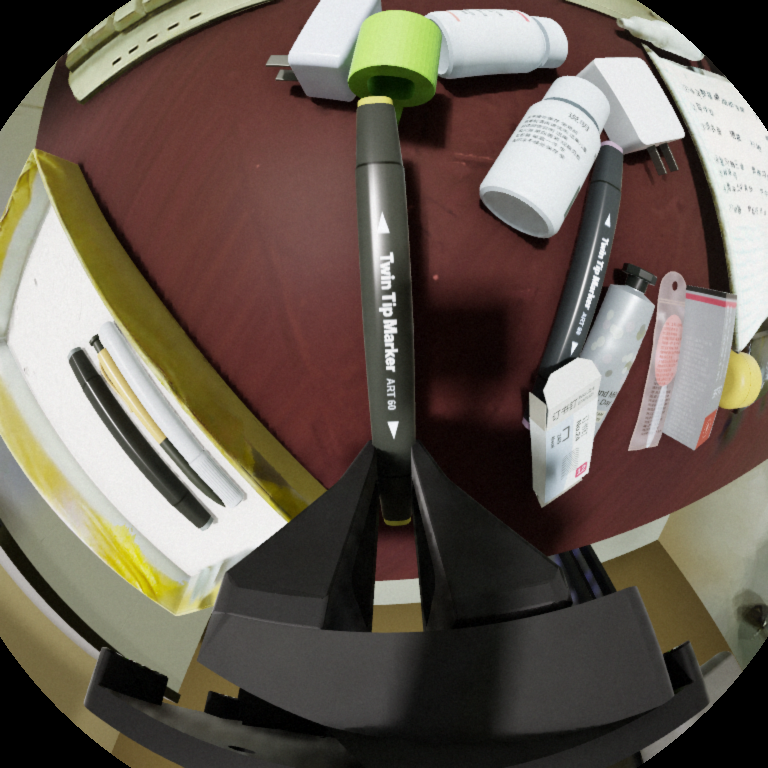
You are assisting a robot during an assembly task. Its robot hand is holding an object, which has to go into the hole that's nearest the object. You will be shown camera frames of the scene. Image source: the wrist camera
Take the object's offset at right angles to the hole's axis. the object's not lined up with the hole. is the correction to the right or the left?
to the right
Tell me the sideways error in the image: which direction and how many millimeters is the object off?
Left, 4.2 mm
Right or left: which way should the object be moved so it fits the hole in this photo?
right
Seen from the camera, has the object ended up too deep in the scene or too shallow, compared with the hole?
Too shallow
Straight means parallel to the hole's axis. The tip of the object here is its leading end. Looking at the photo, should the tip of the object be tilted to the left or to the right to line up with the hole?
To the right.
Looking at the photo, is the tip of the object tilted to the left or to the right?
To the left.
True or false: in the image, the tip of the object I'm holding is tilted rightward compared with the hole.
False
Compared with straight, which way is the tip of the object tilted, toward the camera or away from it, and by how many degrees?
Away from the camera, 2°
